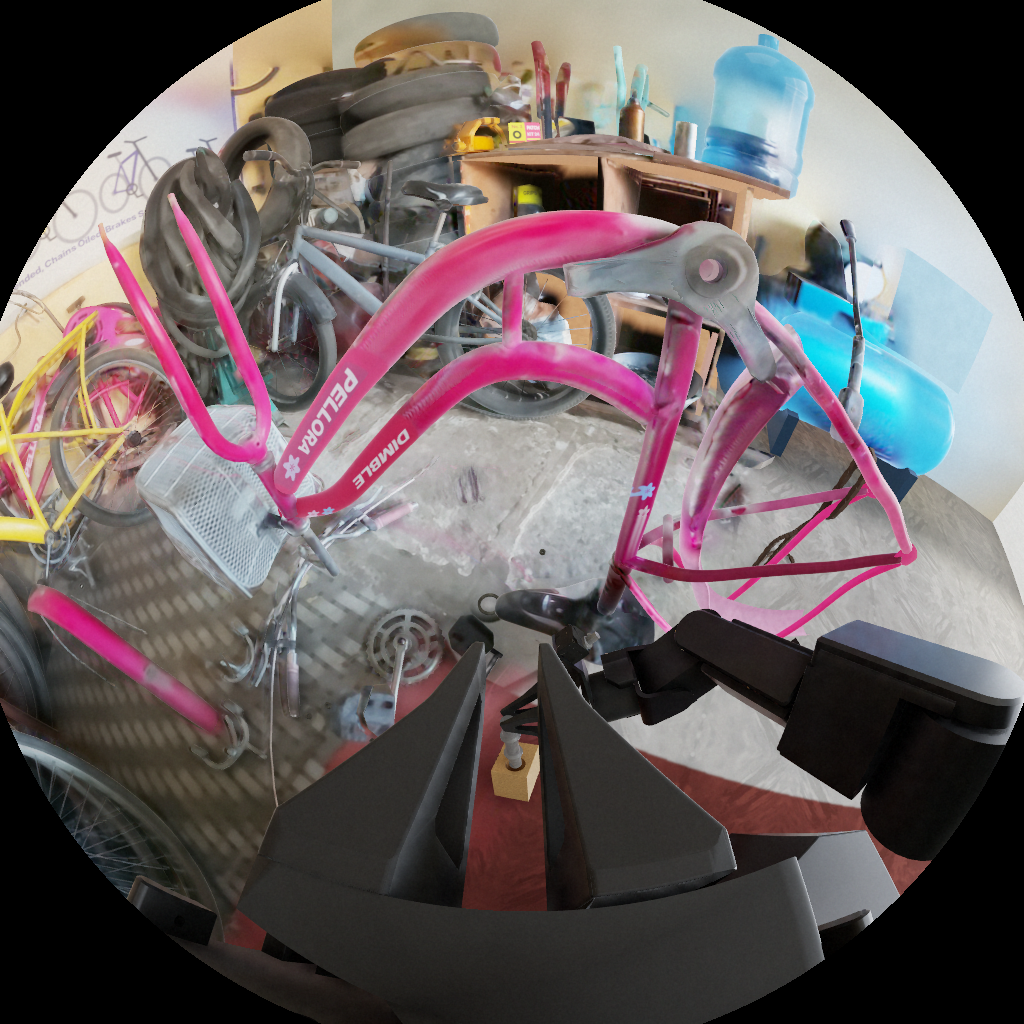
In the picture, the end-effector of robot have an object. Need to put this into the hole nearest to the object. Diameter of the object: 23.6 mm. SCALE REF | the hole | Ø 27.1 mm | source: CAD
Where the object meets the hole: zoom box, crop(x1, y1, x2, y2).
crop(470, 680, 570, 780)
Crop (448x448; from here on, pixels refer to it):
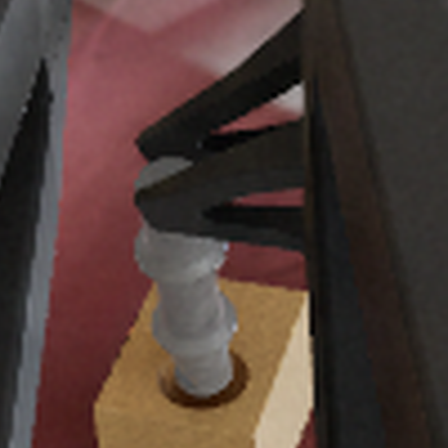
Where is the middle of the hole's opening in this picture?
(202, 376)
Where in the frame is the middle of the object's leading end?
(203, 374)
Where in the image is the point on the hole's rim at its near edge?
(205, 409)
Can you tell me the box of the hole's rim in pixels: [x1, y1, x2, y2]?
[156, 344, 249, 409]
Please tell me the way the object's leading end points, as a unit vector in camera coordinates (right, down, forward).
[0.09, 0.91, 0.40]
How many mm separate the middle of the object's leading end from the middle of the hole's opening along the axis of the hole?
5.7 mm
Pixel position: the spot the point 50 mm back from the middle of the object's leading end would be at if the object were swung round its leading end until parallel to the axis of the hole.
(193, 259)
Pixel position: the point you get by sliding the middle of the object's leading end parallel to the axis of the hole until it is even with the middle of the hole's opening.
(205, 386)
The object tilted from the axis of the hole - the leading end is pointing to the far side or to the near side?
far side
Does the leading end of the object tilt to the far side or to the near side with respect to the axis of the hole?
far side
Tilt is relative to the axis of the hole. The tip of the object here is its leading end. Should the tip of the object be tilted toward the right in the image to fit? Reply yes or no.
no
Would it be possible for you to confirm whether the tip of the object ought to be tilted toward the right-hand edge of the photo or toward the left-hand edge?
It ought to be tilted toward the left-hand edge.
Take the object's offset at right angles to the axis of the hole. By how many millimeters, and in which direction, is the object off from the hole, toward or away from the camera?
4.0 mm toward the camera
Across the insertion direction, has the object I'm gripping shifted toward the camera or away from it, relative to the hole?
It has shifted toward the camera.
